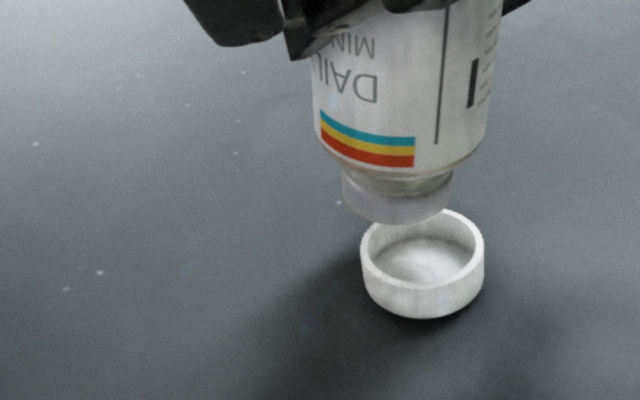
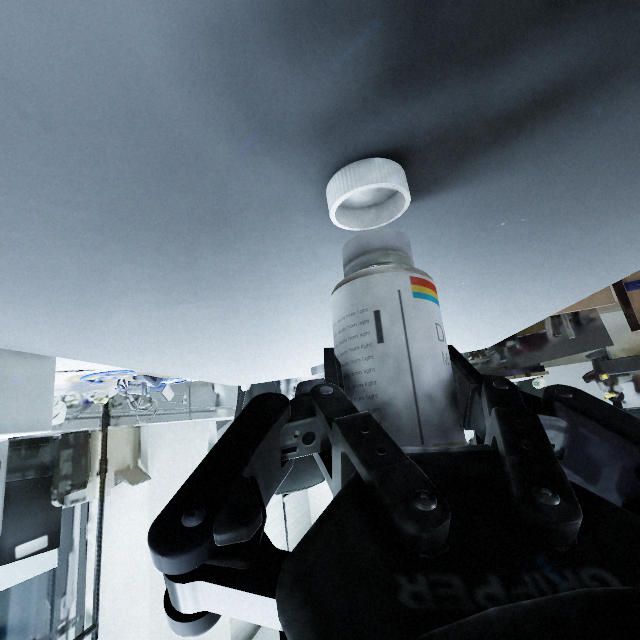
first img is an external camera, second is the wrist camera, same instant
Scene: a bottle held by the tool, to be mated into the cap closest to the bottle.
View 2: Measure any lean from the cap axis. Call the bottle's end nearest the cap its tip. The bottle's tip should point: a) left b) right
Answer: a

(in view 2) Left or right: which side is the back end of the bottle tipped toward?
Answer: Left

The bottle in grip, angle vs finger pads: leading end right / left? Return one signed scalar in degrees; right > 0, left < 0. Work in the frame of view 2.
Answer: -2

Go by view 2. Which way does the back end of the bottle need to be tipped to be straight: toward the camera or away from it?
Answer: The back end needs to be tipped away from the camera.

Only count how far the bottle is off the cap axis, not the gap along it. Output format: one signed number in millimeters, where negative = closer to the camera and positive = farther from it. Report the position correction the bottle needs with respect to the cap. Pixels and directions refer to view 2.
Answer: -11.6

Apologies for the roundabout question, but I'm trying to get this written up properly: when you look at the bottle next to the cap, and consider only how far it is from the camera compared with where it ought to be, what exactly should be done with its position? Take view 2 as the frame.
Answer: Move it closer to the camera
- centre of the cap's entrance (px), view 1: [420, 244]
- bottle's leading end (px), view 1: [396, 188]
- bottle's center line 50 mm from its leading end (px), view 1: [401, 49]
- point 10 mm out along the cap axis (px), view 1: [419, 220]
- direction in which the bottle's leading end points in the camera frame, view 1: [0.04, 0.75, 0.65]
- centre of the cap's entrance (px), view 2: [369, 209]
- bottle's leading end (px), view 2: [375, 249]
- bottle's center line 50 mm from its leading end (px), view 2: [388, 342]
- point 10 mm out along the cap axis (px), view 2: [373, 227]
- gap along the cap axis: 15.8 mm
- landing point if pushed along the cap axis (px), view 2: [370, 221]
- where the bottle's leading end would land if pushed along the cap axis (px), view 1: [399, 226]
